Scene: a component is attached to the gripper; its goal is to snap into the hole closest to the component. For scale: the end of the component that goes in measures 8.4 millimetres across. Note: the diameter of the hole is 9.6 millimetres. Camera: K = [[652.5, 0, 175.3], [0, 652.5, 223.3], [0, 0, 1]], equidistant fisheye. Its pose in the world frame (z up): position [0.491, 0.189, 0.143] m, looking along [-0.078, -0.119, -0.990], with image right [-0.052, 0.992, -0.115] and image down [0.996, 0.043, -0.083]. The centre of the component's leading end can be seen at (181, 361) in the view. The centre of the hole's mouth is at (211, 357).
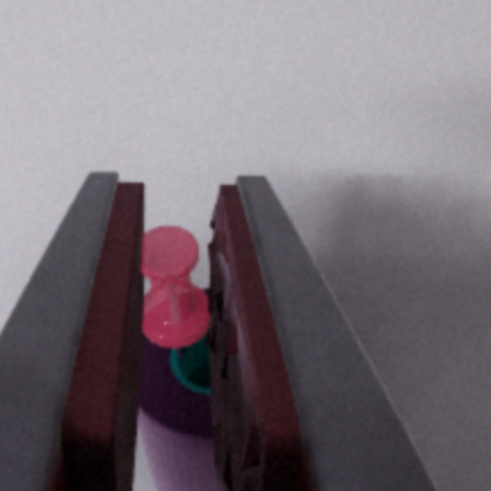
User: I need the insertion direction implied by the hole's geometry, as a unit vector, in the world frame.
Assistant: [0.61, 0.00, -0.79]
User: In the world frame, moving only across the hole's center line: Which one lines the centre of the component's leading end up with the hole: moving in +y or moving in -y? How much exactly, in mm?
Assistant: +y, 3.9 mm
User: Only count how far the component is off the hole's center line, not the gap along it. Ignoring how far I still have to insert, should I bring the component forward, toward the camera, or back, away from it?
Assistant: I should bring it back.
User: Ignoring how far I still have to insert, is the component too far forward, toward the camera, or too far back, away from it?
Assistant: It's too far forward.
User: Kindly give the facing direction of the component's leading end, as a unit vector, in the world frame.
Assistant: [0.61, 0.02, -0.79]
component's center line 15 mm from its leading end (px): (172, 296)
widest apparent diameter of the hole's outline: 70 px
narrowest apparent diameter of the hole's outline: 59 px
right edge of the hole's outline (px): (246, 355)
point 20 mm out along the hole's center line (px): (208, 266)
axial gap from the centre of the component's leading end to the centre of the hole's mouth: 1.3 mm
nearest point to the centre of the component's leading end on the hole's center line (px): (211, 352)
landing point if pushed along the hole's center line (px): (182, 366)
